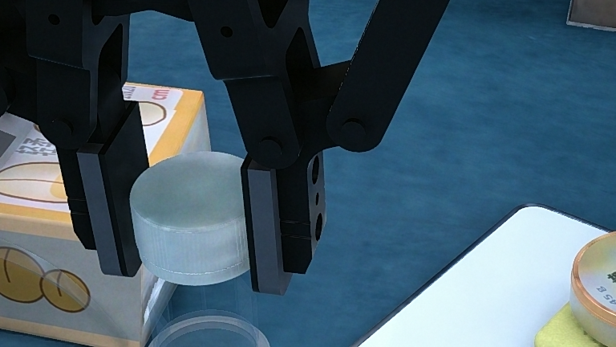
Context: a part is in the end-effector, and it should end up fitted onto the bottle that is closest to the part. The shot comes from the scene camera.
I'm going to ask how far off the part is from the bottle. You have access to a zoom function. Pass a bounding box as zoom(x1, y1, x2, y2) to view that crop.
zoom(50, 87, 310, 347)
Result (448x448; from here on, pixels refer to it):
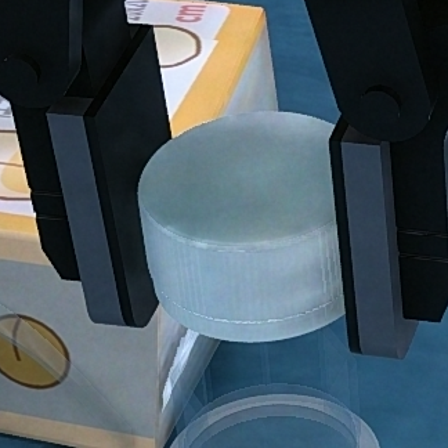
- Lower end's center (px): [265, 271]
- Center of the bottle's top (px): [263, 367]
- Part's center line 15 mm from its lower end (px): [254, 183]
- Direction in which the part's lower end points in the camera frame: [0.05, 0.81, 0.58]
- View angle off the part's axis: 52°
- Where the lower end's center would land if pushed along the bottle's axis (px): [272, 351]

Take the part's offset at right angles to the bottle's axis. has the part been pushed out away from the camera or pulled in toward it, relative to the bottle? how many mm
pushed out away from the camera, 3 mm

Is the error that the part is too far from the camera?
Yes

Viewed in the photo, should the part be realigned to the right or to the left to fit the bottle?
Left

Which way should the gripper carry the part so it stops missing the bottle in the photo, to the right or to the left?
It should carry it to the left.

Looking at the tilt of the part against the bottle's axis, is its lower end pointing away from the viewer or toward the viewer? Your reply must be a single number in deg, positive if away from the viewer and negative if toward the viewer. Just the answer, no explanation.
+3
